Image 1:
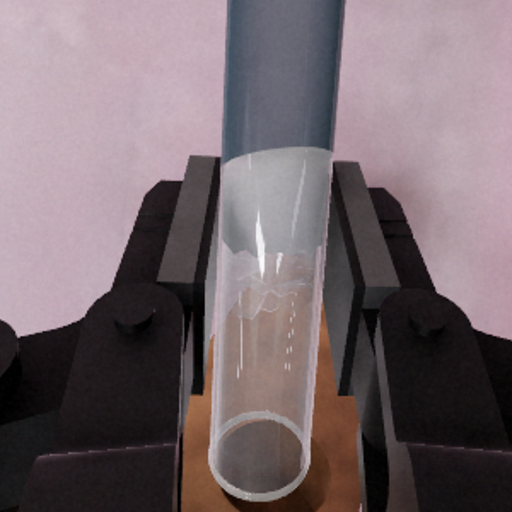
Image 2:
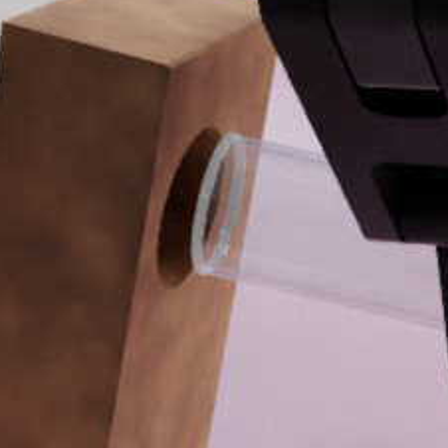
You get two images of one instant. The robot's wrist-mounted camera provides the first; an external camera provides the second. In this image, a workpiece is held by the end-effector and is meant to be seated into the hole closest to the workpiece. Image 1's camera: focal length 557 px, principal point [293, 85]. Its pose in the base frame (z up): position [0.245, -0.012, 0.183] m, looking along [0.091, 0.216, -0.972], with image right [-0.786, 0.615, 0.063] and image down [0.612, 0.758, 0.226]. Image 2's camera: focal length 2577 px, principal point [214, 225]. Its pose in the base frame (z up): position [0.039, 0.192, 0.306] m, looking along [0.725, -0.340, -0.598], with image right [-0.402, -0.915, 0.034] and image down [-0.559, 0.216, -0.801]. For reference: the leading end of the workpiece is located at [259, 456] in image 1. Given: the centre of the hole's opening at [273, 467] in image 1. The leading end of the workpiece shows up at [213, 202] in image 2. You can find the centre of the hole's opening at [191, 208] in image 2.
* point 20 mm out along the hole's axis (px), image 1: [288, 384]
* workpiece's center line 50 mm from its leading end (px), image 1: [272, 231]
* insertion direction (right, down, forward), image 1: [-0.15, 0.97, 0.21]
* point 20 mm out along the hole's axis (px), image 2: [322, 245]
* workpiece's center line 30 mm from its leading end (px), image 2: [416, 249]
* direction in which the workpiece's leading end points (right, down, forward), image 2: [-0.95, -0.22, 0.22]
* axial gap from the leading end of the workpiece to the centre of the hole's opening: 0.20 cm
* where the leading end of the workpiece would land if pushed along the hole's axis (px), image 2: [200, 198]
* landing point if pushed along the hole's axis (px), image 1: [258, 464]
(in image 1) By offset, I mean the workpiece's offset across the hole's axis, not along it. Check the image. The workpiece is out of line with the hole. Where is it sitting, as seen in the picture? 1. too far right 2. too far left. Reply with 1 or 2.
2
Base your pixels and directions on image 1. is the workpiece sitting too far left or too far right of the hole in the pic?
too far left
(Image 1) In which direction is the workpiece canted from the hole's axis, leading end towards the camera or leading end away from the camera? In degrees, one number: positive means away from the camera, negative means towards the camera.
0
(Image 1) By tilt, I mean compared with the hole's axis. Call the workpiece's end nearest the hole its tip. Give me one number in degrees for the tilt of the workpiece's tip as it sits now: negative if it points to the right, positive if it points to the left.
-5°
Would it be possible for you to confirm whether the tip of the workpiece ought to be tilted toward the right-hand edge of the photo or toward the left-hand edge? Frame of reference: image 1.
It ought to be tilted toward the left-hand edge.
